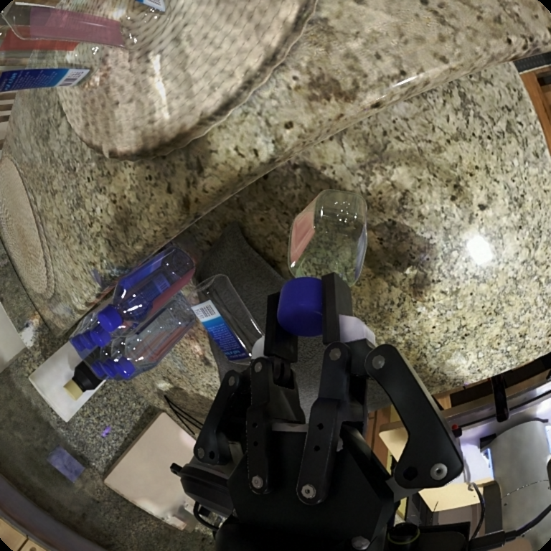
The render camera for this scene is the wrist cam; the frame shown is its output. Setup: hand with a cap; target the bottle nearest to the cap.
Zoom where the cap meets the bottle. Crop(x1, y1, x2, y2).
crop(240, 240, 350, 350)
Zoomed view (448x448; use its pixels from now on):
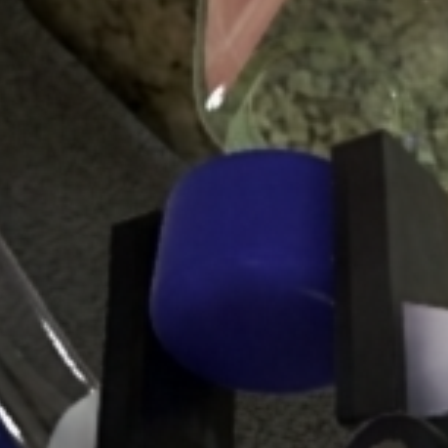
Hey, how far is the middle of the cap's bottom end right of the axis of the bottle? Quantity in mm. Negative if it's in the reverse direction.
0.2
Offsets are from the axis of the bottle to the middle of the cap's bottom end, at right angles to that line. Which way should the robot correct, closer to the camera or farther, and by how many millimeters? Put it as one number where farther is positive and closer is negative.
+1.9 mm
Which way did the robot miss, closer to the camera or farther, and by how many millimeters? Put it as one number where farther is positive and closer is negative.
-1.9 mm
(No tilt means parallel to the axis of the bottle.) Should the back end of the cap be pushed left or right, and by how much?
Left, 12.6°
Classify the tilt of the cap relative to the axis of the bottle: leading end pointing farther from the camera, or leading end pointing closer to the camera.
closer
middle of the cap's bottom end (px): (279, 223)
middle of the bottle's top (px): (303, 160)
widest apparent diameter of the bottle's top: 162 px
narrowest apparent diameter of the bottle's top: 140 px
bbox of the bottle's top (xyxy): [225, 85, 385, 231]
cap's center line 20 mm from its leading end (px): (264, 347)
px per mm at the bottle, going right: 6.4
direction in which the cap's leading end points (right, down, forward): [0.17, -0.73, 0.66]
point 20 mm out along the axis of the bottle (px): (276, 227)
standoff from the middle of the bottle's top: 21.6 mm
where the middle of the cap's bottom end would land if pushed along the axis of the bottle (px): (308, 151)
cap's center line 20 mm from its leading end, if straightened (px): (243, 308)
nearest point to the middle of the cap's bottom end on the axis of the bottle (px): (273, 233)
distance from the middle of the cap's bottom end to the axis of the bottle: 1.9 mm
